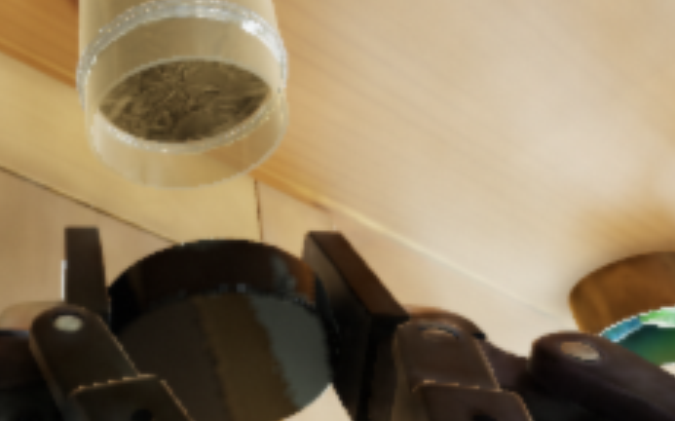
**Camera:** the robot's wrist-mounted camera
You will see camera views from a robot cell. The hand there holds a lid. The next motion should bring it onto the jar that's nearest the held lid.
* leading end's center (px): [210, 318]
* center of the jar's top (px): [185, 129]
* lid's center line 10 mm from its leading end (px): [217, 360]
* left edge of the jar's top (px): [86, 140]
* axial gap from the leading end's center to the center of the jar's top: 30.2 mm
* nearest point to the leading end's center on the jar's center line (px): [199, 256]
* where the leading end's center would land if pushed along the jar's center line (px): [196, 196]

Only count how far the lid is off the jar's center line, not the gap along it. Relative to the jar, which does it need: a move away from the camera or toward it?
toward

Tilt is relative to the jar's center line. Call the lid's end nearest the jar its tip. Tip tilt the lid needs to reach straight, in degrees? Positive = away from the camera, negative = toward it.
-10°
